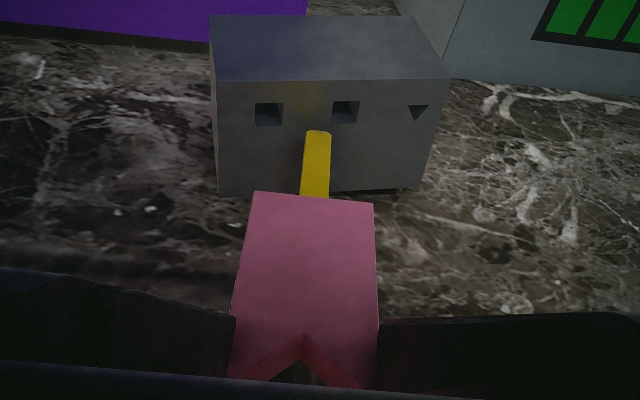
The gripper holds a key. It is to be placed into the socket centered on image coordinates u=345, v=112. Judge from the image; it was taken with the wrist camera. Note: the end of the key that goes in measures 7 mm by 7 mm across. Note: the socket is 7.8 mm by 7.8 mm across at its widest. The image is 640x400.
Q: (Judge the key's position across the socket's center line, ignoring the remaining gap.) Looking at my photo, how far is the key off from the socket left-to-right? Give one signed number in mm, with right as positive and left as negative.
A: -9.5 mm

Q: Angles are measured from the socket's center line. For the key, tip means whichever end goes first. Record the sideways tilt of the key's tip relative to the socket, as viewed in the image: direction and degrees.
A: Right, 11°

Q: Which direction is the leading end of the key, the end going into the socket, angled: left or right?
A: right

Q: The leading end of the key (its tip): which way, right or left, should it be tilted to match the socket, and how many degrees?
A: Left, 11°

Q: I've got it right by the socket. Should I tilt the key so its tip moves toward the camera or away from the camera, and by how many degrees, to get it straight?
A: Tip toward the camera, 9°
